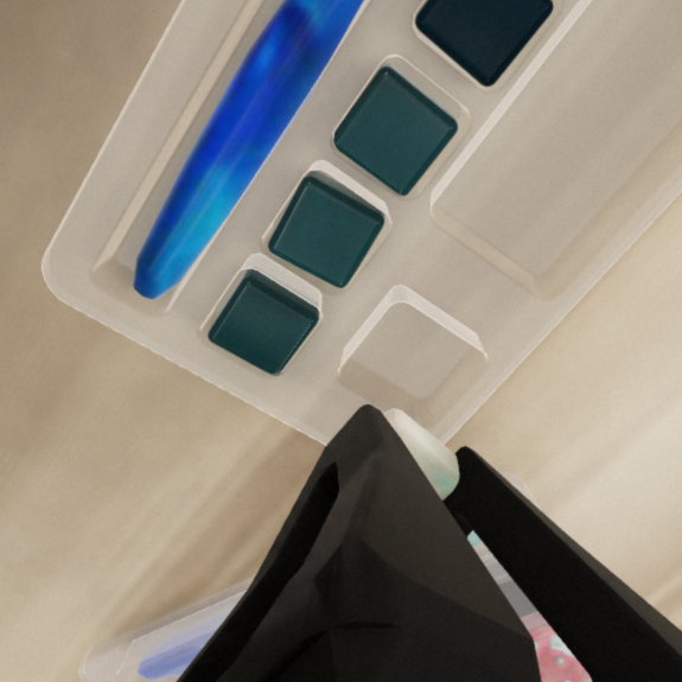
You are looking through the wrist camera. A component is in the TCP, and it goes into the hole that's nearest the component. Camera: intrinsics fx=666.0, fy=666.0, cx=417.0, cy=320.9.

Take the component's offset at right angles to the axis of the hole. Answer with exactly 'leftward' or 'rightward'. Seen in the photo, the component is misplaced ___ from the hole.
leftward
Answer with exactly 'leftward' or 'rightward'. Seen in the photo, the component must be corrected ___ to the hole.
rightward
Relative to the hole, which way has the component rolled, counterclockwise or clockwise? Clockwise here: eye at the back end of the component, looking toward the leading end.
Clockwise
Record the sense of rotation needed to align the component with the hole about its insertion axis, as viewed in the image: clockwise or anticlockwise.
anticlockwise
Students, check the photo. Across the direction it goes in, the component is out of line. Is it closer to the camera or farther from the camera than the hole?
Farther
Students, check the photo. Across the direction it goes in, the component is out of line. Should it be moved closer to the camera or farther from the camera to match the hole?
Closer
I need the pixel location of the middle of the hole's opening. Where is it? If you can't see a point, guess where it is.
[413, 369]
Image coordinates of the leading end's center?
[397, 456]
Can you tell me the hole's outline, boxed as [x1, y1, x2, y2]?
[331, 296, 494, 434]
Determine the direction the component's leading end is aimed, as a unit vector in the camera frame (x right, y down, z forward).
[-0.05, -0.48, 0.88]
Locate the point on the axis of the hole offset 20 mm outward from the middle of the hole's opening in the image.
[417, 417]
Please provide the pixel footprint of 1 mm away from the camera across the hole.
3.5
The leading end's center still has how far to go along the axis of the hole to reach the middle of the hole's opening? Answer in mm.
30.1 mm
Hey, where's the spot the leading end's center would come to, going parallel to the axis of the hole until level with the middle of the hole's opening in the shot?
[394, 377]
